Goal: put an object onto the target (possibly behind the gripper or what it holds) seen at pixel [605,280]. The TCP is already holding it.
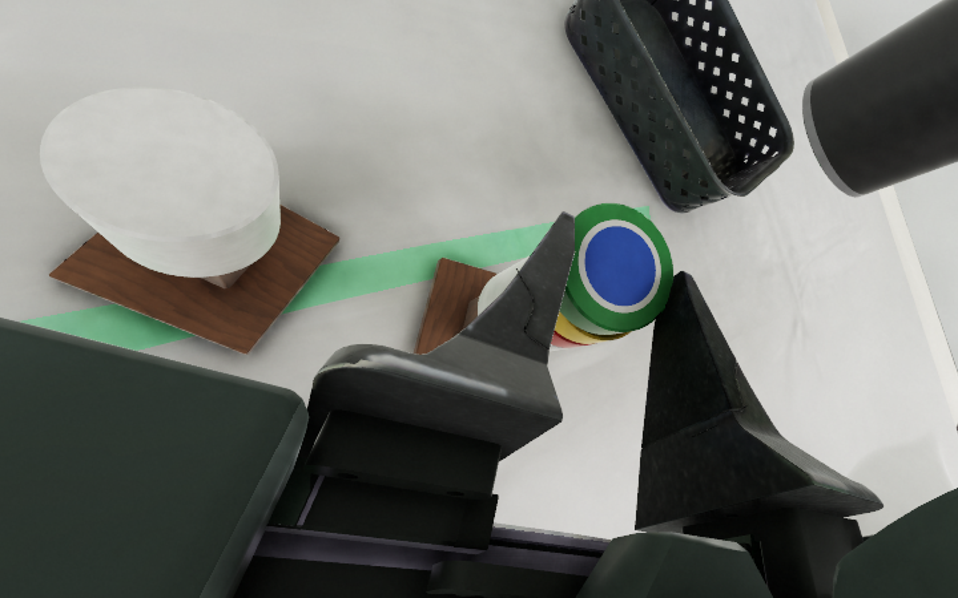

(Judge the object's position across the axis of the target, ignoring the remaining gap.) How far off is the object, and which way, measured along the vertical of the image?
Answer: 3 mm toward the top
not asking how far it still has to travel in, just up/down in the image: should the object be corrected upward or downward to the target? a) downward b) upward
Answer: a
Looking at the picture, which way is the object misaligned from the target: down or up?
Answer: Up
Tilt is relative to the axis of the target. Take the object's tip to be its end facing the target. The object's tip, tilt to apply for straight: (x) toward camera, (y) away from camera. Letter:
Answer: x
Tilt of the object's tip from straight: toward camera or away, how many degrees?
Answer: Away, 7°
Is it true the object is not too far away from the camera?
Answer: Yes
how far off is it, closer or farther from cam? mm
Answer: closer, 2 mm
